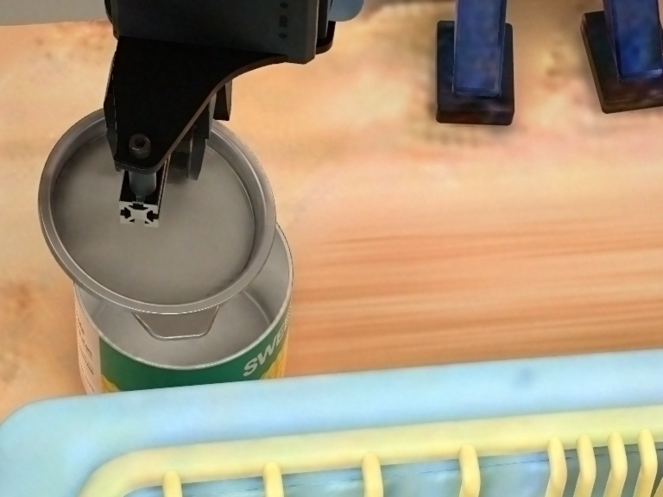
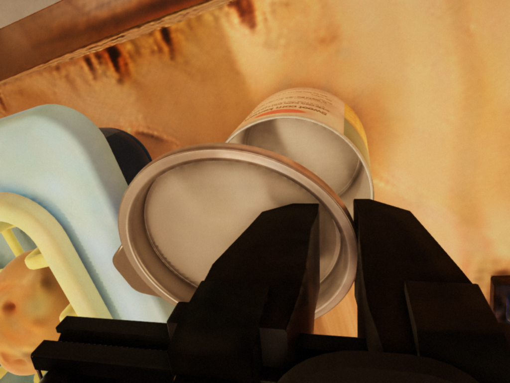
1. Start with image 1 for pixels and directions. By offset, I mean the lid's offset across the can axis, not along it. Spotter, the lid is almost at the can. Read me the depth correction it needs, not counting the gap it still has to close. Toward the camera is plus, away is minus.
-6.2 mm
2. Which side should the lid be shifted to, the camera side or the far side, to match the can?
The far side, 6.2 mm.
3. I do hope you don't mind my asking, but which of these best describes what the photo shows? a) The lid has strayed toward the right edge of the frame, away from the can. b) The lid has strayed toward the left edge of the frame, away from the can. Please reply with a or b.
b
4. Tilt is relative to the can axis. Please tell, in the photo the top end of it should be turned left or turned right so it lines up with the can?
left
